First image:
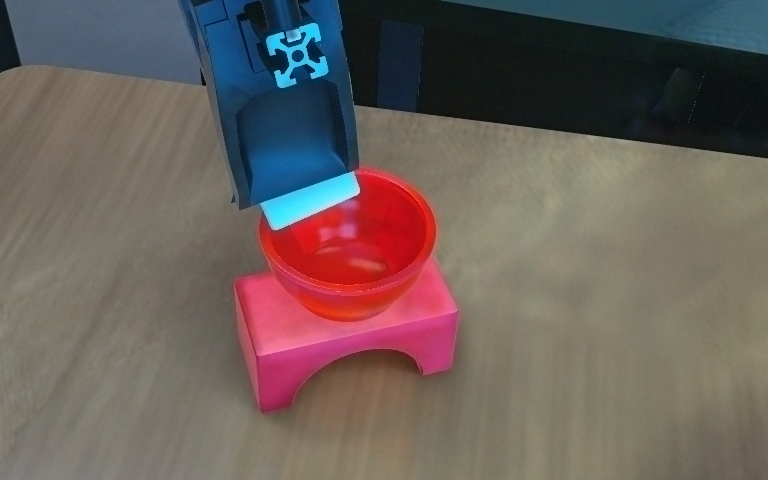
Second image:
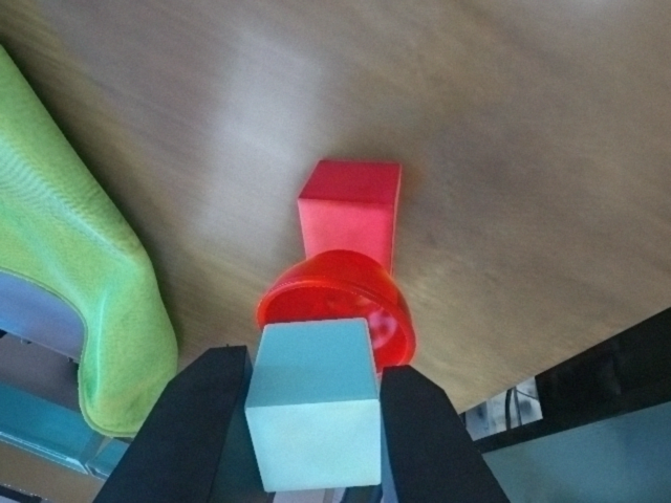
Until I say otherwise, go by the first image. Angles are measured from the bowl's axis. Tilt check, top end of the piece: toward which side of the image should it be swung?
Right
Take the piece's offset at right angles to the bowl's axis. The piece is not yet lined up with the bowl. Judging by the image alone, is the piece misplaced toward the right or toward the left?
Toward the left
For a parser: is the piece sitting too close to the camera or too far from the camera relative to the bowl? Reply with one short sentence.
It is too close to the camera.
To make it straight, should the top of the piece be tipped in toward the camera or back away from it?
It should be tipped 11 degrees in toward the camera.
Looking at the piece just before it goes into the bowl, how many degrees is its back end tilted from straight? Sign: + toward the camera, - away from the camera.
-11°
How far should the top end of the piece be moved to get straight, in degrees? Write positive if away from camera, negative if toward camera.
-11°
